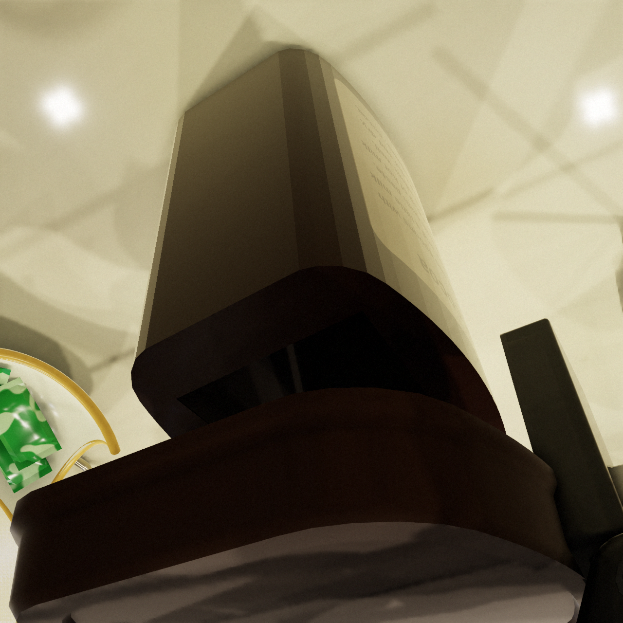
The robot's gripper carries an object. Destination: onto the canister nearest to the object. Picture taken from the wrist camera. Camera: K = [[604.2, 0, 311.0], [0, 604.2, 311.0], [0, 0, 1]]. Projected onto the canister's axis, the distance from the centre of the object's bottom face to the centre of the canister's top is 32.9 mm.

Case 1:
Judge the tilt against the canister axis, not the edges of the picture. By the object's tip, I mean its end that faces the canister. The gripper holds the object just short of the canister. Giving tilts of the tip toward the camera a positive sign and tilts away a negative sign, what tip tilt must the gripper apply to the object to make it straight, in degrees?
-8°
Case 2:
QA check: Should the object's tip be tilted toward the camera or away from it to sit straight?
The tip should be tilted 8° away from the camera.
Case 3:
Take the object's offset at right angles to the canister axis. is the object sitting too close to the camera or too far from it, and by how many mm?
too close to the camera, 16.2 mm
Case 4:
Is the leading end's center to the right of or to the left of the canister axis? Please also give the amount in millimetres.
left, 1.2 mm
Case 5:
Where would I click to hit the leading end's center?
(352, 547)
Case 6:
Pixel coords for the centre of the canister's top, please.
(343, 435)
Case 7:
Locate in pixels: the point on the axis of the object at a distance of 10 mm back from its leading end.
(361, 614)
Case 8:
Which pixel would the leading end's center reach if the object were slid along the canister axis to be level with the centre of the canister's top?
(332, 390)
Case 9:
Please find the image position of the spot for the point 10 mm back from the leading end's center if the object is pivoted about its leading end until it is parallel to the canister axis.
(360, 611)
